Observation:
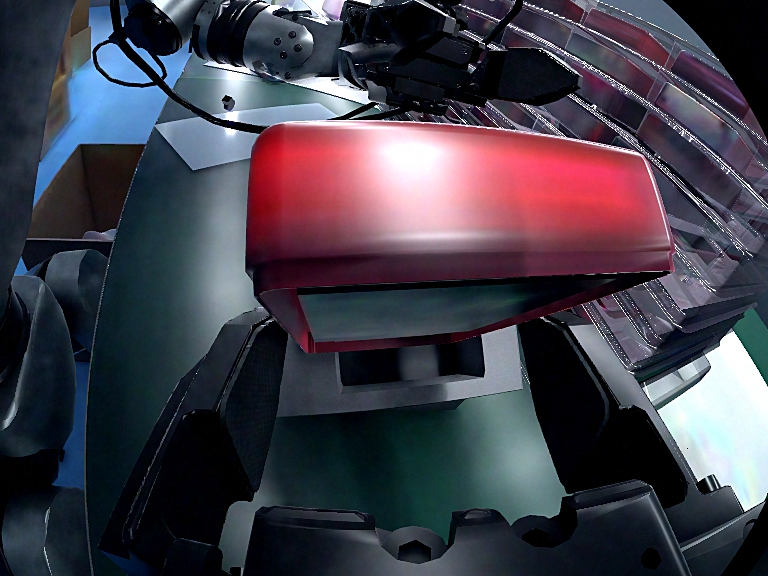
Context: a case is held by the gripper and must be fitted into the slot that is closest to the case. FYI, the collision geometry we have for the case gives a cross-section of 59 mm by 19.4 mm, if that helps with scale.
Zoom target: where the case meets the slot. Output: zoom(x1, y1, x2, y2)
zoom(150, 80, 550, 480)
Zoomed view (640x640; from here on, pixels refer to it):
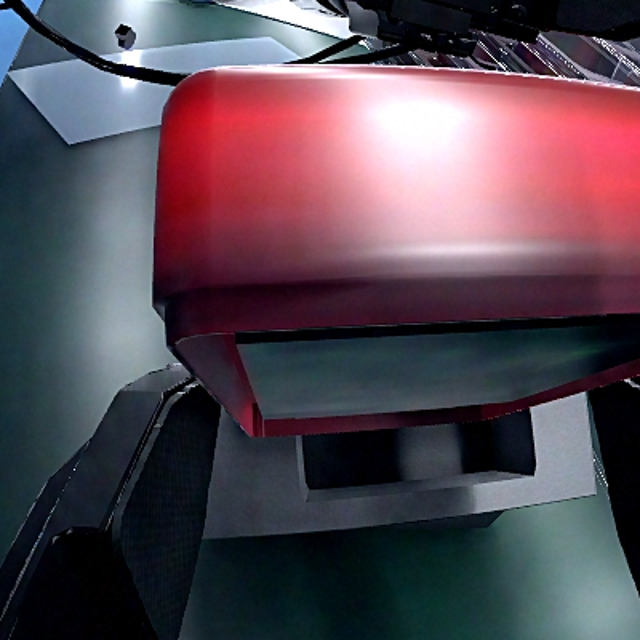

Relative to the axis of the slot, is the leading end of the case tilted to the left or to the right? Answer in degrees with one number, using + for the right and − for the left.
-4

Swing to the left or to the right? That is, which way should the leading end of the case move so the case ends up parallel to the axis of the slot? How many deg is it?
Right, 4°

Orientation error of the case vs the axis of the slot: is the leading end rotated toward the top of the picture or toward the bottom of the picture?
Down

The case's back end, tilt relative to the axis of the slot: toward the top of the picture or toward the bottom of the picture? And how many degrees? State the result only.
Up, 3°

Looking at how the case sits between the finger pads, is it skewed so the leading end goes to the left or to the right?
Left

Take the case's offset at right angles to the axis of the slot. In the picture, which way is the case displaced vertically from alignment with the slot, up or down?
Up

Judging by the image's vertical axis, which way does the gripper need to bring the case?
Down

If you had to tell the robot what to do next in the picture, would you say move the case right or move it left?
I'd say move it right.

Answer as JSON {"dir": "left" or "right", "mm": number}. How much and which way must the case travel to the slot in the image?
{"dir": "right", "mm": 14}
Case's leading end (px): [365, 391]
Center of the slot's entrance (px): [419, 449]
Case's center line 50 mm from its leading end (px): [406, 352]
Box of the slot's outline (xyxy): [293, 395, 537, 502]
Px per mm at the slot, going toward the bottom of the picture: 4.0
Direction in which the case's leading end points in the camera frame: [-0.15, 0.22, 0.96]
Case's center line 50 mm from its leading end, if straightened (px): [386, 365]
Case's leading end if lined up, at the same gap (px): [420, 449]
